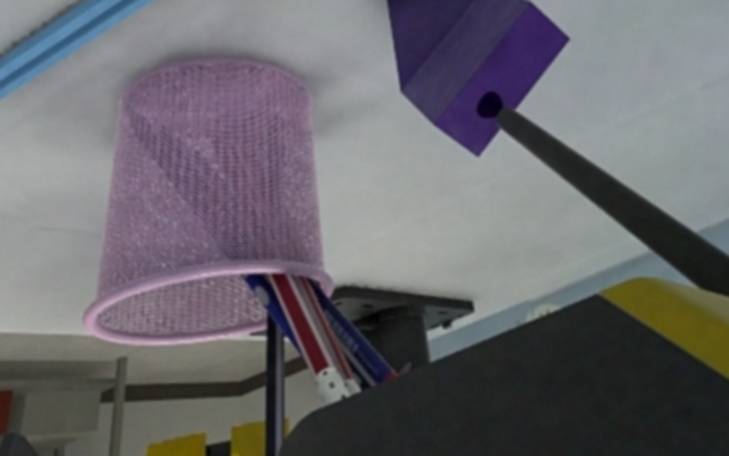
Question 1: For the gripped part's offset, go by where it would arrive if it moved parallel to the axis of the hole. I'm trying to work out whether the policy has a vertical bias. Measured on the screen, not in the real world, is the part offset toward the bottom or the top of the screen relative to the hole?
Top
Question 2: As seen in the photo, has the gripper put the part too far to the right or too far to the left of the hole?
It has put it too far to the left.
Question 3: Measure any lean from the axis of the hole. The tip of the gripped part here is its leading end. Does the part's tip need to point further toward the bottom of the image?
No
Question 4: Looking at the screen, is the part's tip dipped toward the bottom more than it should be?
Yes
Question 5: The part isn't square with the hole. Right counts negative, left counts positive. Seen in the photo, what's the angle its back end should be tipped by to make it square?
-6°
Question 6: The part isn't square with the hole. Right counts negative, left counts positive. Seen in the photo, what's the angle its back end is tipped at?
6°
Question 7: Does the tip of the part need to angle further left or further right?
Further left
